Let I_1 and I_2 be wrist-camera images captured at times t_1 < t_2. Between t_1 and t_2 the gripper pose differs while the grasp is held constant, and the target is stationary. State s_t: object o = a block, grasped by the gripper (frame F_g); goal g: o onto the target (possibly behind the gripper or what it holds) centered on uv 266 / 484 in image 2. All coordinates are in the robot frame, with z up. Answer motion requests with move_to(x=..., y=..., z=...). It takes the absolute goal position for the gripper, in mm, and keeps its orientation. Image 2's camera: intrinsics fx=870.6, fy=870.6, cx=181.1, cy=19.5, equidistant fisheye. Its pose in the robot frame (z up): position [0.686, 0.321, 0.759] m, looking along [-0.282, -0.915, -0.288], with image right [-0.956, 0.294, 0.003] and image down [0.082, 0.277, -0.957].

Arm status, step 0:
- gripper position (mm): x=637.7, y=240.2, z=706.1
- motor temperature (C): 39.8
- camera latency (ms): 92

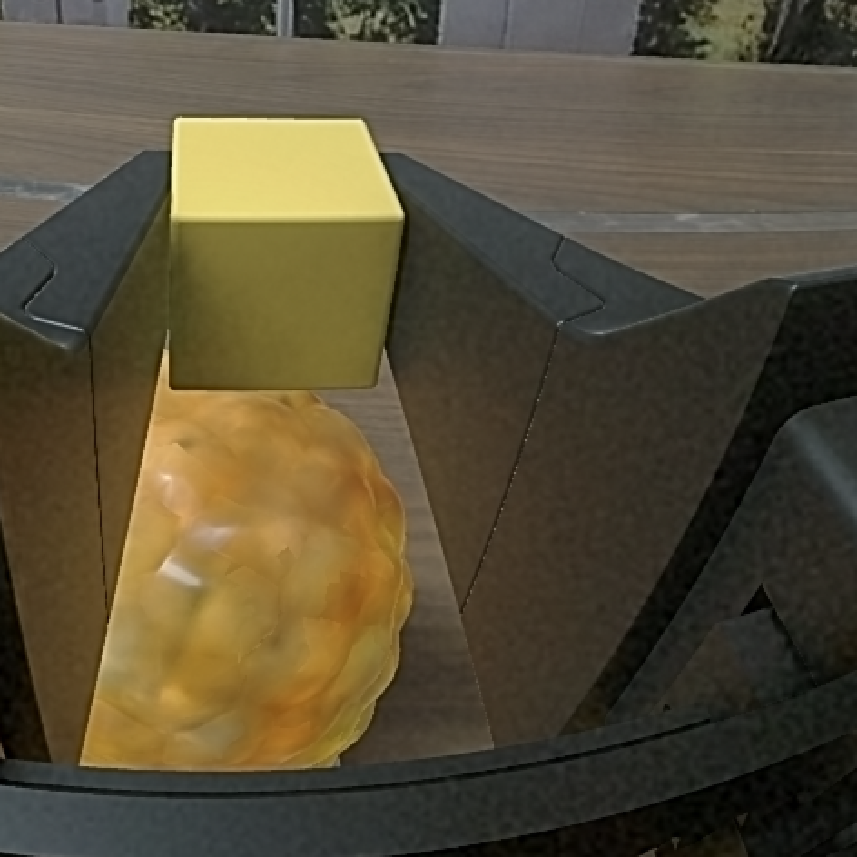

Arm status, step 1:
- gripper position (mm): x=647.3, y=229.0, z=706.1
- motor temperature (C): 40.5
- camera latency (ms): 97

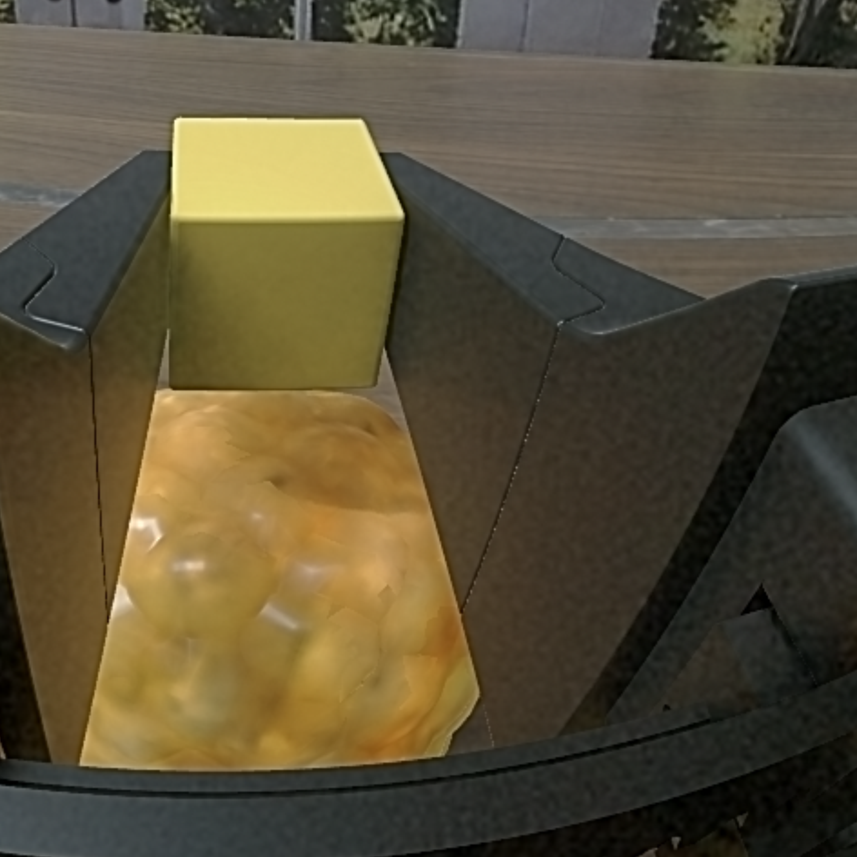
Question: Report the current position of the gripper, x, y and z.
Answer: x=647.3, y=229.0, z=706.1
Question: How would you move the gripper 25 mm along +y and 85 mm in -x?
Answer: move_to(x=562.3, y=254.0, z=706.1)
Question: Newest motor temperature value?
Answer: 40.5 C
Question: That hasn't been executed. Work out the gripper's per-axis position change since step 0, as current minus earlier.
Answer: x=9.6, y=-11.2, z=0.0
